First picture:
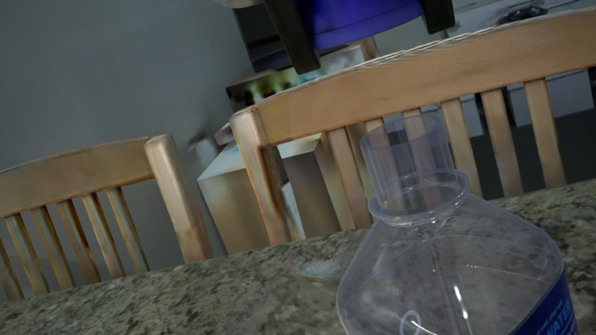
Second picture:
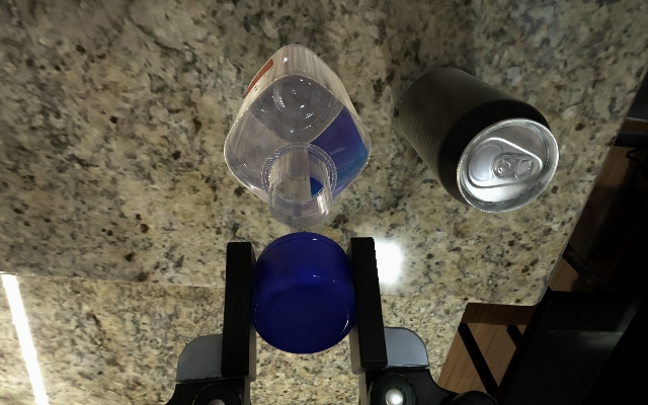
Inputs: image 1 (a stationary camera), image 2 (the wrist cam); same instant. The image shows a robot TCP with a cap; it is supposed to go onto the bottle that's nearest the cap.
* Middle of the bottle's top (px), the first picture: x=399, y=131
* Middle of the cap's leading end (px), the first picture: x=369, y=29
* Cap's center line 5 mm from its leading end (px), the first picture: x=363, y=11
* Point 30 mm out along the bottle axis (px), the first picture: x=370, y=35
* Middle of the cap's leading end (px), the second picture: x=303, y=272
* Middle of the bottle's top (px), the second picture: x=300, y=200
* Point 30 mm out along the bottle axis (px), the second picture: x=301, y=243
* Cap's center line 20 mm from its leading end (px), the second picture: x=304, y=314
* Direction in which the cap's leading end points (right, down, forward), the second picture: [-0.07, -0.43, 0.90]
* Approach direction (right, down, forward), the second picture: [-0.07, -0.47, 0.88]
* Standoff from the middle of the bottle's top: 33.0 mm
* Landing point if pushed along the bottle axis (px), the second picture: x=301, y=221
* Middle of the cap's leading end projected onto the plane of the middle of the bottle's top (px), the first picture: x=403, y=141
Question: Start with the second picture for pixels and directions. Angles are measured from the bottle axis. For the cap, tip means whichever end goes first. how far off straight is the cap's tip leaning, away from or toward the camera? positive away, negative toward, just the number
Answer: +2.3°
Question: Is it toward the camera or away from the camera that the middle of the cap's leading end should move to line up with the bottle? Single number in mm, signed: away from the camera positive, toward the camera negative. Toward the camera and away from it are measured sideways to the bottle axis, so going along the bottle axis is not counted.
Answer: -9.4
